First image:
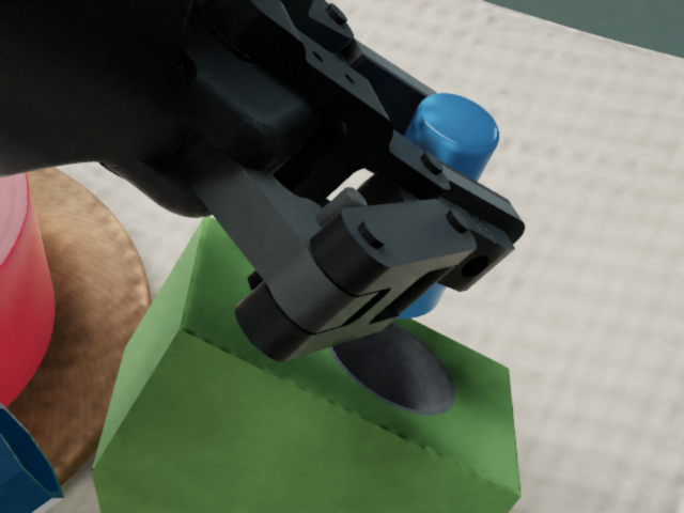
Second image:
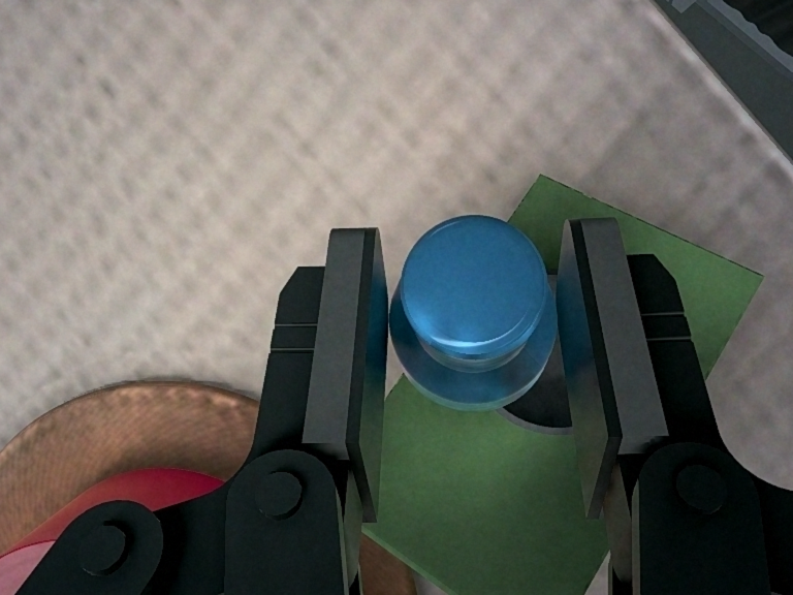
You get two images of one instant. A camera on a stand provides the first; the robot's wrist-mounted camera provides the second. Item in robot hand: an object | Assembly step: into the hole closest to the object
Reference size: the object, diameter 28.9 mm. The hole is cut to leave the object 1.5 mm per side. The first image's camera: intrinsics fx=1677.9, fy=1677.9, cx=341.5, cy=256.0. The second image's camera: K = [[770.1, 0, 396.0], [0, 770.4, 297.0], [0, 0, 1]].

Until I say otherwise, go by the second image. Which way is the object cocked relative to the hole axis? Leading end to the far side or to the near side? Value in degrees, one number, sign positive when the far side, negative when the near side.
+15
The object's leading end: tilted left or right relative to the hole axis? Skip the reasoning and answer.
left
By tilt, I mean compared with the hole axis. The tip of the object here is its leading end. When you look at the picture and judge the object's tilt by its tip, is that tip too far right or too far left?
The tip is too far left.
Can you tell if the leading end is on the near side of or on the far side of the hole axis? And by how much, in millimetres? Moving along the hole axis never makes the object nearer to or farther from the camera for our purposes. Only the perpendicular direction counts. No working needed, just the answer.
0.4 mm to the near side
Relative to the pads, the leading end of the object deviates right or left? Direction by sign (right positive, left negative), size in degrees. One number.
+1
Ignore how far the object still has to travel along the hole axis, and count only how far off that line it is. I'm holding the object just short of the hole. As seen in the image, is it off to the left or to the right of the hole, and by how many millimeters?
To the left, 15.5 mm
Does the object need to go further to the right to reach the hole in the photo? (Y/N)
Y
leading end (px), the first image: (383, 272)
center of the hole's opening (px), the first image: (390, 360)
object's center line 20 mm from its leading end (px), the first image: (414, 210)
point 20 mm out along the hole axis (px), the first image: (435, 295)
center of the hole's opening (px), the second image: (556, 347)
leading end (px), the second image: (471, 332)
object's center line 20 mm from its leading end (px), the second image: (472, 316)
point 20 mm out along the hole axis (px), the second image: (557, 307)
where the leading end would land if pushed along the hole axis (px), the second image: (477, 357)
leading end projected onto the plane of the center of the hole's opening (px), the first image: (354, 314)
